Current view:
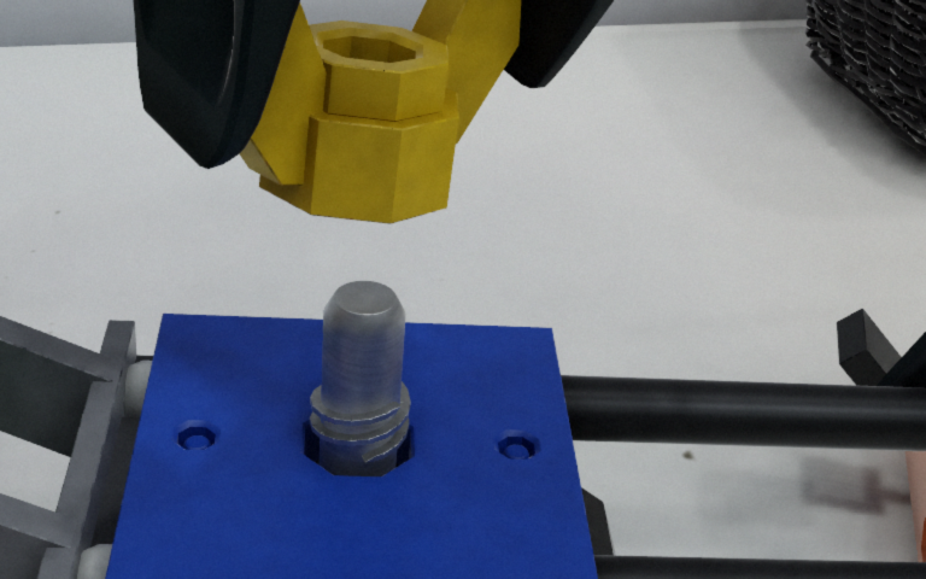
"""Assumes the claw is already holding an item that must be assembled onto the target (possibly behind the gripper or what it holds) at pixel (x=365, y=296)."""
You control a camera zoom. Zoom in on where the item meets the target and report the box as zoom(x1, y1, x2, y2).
zoom(110, 0, 560, 450)
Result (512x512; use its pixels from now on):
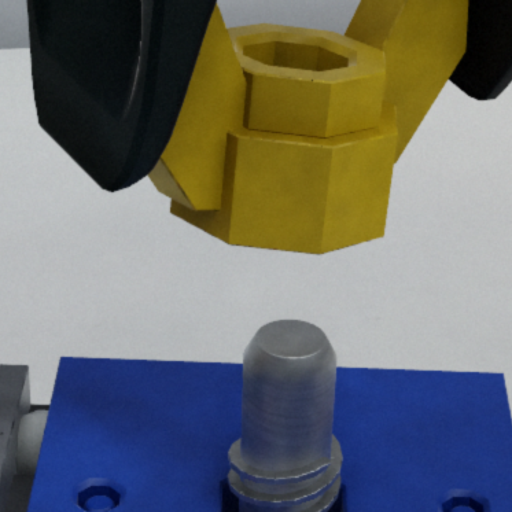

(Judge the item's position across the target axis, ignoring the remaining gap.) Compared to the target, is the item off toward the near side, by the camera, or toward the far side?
Toward the far side, 1 mm.

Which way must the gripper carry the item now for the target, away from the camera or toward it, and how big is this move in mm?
Toward the camera, 1 mm.

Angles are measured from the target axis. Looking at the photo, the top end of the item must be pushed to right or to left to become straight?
left

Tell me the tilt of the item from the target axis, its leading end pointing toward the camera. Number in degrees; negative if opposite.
7
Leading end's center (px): (279, 211)
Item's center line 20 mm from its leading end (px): (291, 93)
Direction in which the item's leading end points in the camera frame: [-0.13, 0.90, 0.43]
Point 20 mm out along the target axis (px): (295, 235)
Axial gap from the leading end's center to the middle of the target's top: 23 mm
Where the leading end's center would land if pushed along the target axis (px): (274, 332)
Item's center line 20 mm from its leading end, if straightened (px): (283, 99)
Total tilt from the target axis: 8 degrees
